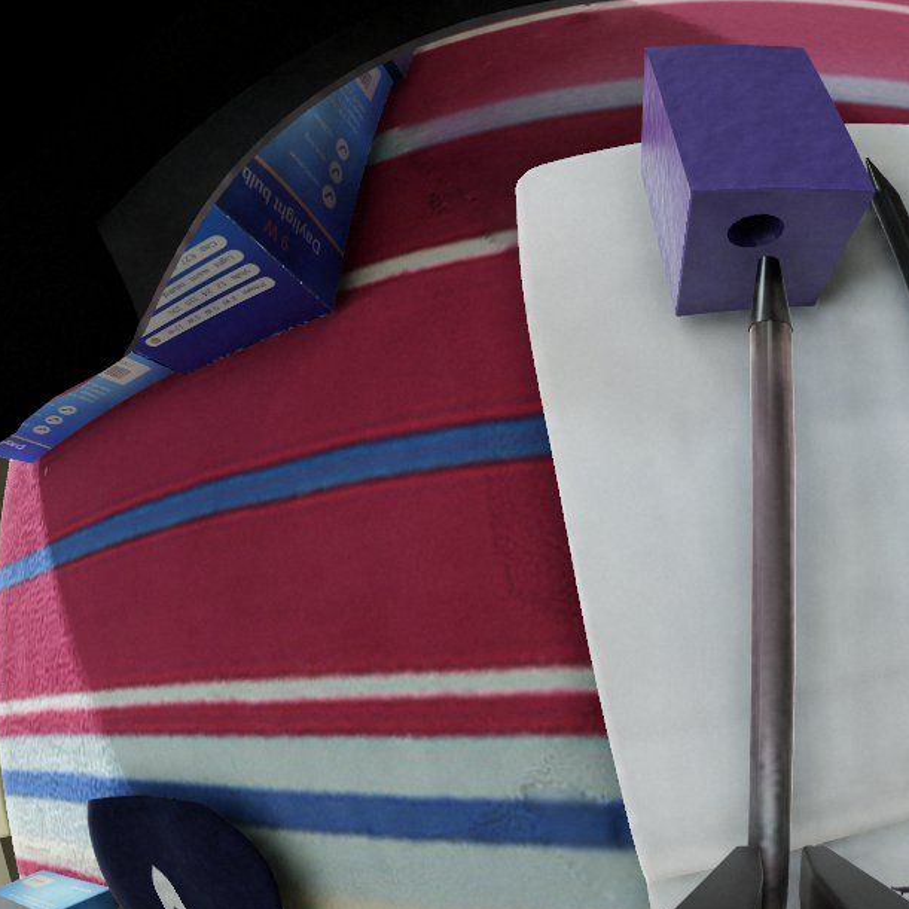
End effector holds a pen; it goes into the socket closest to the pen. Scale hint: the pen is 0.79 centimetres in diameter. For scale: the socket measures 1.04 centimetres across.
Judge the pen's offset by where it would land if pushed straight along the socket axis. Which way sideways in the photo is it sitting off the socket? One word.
right

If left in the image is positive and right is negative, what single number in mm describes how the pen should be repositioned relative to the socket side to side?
+0.7 mm

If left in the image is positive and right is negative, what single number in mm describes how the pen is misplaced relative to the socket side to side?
-0.7 mm

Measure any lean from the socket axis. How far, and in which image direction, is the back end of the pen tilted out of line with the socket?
11° to the left

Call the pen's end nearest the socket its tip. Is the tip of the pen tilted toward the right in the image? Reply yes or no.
yes

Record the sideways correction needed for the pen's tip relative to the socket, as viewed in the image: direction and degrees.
Left, 11°

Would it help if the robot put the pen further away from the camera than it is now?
No
